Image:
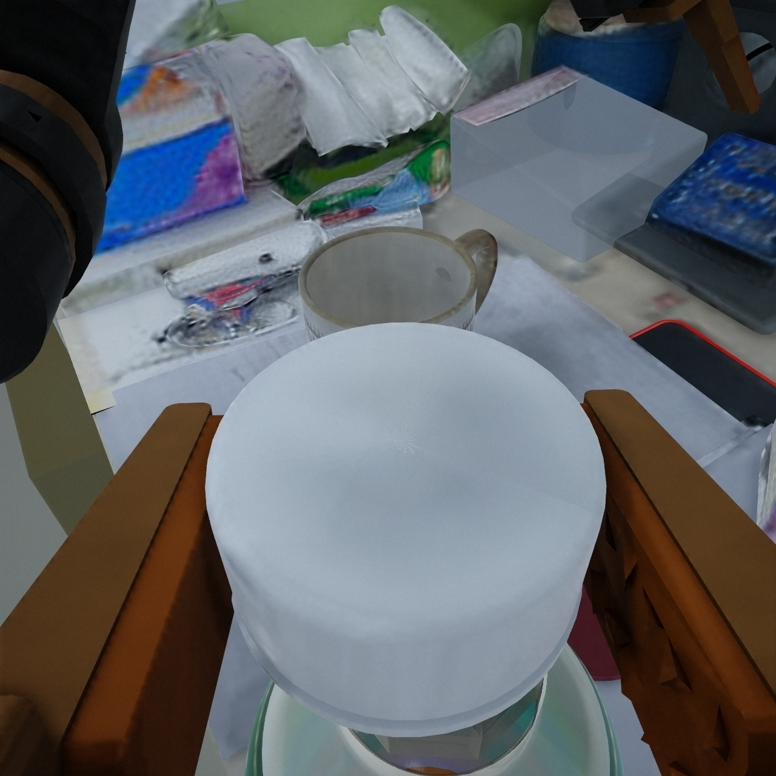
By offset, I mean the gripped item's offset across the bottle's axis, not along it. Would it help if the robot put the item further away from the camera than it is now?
Yes

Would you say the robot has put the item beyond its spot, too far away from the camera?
No

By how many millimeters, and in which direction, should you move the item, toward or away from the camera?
3.5 mm away from the camera

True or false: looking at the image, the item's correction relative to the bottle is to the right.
True

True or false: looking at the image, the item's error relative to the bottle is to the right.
False

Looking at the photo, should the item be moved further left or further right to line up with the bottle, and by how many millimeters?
Further right, 3.3 mm
